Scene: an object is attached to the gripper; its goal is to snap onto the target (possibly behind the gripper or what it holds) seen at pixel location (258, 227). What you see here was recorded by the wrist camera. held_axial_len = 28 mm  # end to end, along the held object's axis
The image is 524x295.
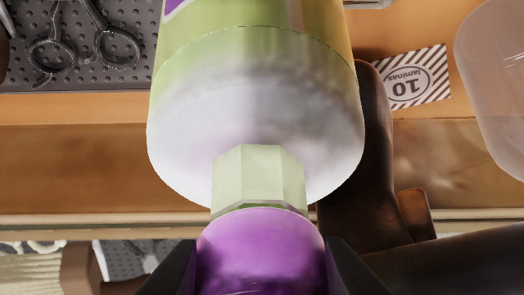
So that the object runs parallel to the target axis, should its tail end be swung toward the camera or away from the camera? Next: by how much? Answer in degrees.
Away, 7°

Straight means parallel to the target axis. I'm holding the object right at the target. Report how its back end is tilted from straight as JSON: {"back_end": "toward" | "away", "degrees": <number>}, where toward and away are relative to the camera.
{"back_end": "toward", "degrees": 7}

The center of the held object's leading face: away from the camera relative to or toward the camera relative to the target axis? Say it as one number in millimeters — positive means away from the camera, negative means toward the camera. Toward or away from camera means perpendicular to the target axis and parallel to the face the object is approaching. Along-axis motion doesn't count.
1.6

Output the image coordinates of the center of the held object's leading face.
[260, 247]

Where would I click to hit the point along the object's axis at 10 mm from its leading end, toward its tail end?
[261, 286]

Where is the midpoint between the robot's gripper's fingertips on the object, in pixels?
[261, 261]

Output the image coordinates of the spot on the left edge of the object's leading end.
[195, 249]

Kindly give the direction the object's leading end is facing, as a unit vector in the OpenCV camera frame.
[-0.03, -0.68, 0.74]

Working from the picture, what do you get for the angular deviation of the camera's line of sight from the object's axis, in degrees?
52°

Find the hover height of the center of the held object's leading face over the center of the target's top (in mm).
4.0 mm

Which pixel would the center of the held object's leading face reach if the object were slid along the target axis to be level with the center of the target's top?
[259, 231]
